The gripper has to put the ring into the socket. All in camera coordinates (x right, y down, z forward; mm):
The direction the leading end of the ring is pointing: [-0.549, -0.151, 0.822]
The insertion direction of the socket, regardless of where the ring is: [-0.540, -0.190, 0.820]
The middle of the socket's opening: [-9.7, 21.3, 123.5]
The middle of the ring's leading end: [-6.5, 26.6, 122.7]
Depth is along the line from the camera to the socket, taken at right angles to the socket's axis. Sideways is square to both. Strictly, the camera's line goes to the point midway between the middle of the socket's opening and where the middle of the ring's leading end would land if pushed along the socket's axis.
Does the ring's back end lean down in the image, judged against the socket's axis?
No
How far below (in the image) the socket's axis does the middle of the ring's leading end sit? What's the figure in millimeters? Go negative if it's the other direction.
3
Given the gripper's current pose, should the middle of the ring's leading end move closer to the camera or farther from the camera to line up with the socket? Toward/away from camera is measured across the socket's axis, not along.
Closer
